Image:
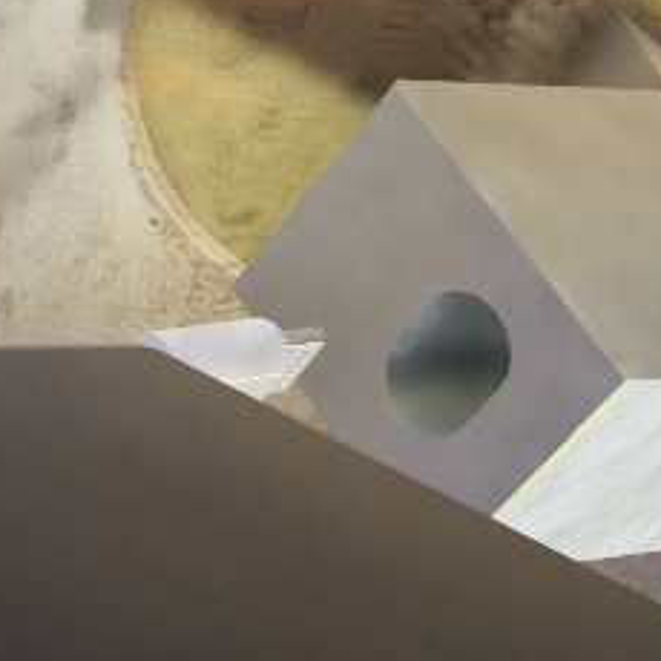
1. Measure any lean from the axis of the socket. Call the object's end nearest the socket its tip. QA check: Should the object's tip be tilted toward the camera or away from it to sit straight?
The tip should be tilted 3° toward the camera.
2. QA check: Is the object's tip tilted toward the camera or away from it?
The tip is tilted 3° away from the camera.
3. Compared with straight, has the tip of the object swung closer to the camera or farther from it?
farther
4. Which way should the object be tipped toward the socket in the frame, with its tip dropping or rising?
dropping
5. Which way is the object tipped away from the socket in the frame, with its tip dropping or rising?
rising
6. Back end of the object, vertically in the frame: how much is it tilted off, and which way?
4°, down
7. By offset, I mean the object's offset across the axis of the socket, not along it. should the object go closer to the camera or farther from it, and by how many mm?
farther from the camera, 3.4 mm
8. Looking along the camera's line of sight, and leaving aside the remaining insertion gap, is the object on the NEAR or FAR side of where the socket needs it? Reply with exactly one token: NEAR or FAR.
NEAR
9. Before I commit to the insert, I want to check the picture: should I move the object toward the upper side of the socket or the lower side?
Move it toward the lower side in the picture.
